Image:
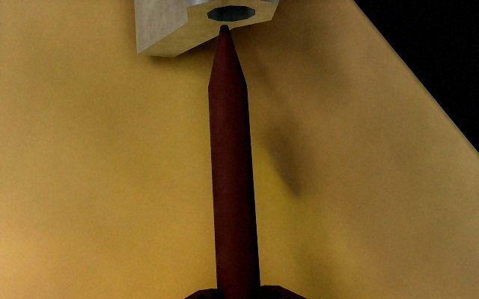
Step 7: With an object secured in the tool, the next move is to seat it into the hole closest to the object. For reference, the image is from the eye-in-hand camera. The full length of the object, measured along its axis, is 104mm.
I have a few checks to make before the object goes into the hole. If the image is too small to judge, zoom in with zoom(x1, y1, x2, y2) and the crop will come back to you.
zoom(120, 0, 300, 180)
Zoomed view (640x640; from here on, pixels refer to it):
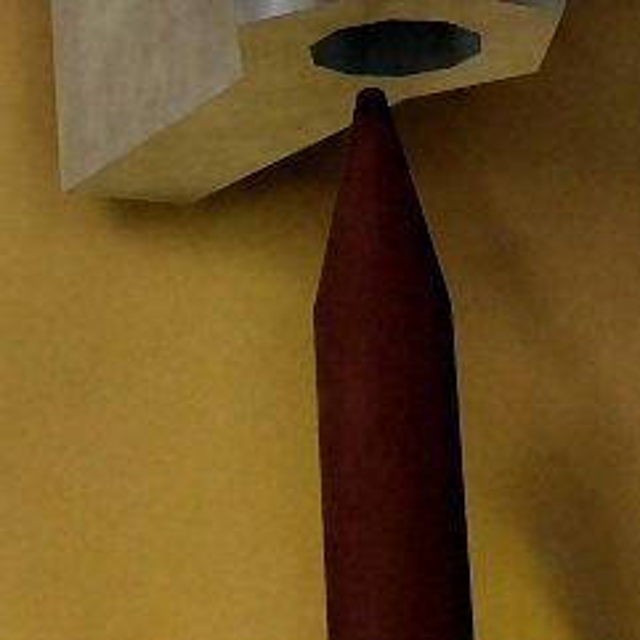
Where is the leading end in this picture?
[371, 94]
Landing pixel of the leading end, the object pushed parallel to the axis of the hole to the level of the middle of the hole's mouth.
[369, 71]
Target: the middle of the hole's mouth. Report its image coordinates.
[396, 49]
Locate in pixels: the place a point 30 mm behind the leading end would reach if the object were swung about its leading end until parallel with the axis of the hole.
[396, 510]
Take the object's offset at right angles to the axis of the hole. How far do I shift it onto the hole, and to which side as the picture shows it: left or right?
2.0 mm to the right
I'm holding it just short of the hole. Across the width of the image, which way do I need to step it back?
To the right.
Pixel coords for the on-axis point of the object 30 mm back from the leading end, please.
[393, 496]
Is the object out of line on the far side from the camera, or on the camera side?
On the far side from the camera, 4.5 mm.
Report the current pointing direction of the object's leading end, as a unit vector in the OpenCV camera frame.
[-0.06, -0.97, 0.25]
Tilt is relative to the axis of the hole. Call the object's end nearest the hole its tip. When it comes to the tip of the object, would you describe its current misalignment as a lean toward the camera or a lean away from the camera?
Away
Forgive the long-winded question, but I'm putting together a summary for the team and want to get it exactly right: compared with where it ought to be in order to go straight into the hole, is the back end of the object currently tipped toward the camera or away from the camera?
Toward
